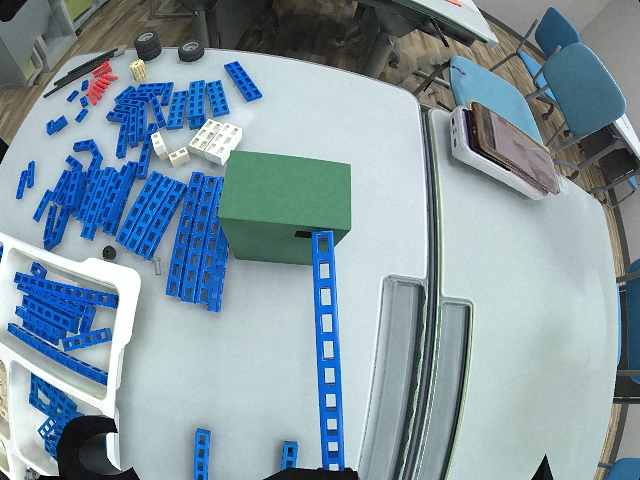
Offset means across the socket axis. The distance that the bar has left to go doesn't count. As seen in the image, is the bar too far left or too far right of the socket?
Too far right
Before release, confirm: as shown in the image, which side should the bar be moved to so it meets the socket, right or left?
Left
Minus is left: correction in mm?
-7.0 mm
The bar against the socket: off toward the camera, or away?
toward the camera
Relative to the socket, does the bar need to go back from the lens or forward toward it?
Back from the lens, 5.6 mm.
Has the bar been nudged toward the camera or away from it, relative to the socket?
Toward it
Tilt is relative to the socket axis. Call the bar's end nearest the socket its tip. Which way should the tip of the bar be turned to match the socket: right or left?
Right
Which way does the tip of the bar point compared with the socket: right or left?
Left
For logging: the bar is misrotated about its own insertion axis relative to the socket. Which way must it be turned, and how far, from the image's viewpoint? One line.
clockwise 15 degrees
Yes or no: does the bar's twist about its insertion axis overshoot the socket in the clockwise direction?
No
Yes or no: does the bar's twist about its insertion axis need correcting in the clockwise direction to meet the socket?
Yes
